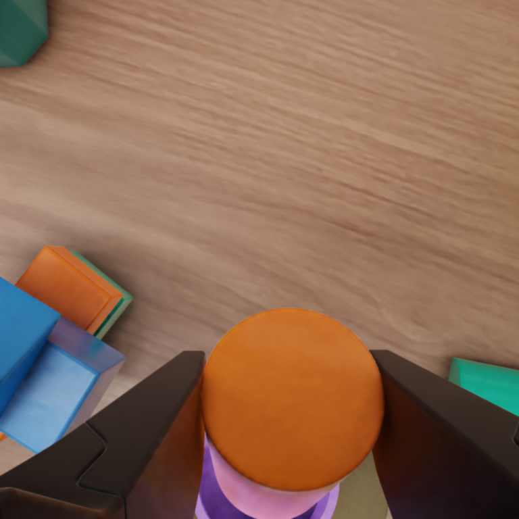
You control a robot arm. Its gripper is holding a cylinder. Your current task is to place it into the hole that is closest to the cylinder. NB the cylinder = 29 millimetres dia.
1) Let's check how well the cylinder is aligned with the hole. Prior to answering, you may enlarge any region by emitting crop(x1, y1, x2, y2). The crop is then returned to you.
crop(80, 239, 360, 519)
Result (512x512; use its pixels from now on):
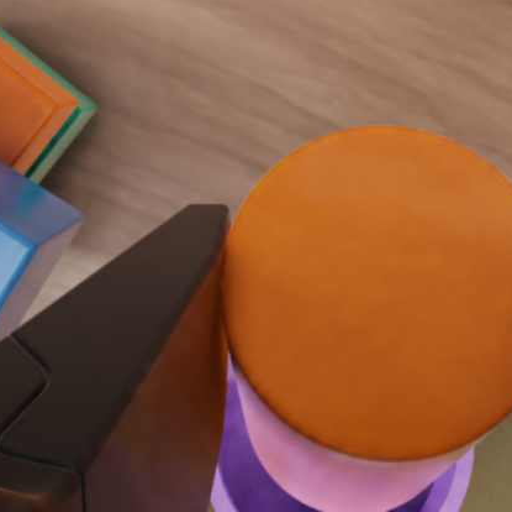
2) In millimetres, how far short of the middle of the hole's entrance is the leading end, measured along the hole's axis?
Hard to tell when looking along the axis: roughly 1 to 18 mm. A look from the side would help.
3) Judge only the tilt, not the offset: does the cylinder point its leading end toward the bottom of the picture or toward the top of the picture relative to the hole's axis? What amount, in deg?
Down, 6.3 degrees
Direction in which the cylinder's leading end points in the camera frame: [-0.03, 0.46, 0.89]
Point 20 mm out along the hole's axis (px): (351, 431)
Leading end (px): (352, 398)
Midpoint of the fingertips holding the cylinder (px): (354, 254)
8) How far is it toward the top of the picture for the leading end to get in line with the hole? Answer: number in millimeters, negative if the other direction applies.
-4.5
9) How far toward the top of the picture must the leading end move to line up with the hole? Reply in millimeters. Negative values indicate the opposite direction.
-4.5
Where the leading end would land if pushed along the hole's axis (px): (348, 400)
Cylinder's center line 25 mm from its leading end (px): (363, 361)
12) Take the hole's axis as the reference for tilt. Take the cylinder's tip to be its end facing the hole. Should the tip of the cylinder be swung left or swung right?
It should be swung left.
